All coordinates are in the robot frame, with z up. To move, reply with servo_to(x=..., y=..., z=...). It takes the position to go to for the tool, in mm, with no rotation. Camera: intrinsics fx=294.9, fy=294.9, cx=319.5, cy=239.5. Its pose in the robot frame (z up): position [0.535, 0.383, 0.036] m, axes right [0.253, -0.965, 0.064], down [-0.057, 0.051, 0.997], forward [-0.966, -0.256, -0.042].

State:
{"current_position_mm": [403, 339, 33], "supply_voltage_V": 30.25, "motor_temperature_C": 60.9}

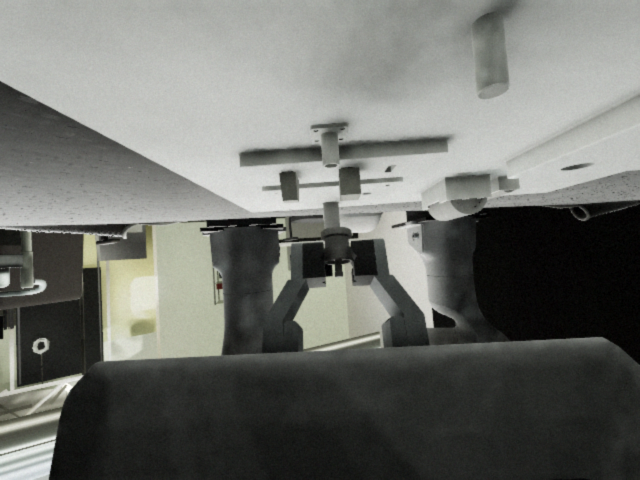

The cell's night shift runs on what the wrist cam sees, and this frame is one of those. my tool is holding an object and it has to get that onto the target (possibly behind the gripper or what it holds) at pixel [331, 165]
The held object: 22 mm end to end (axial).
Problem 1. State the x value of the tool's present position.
403
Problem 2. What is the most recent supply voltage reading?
30.25 V
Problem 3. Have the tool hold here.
servo_to(x=403, y=339, z=33)
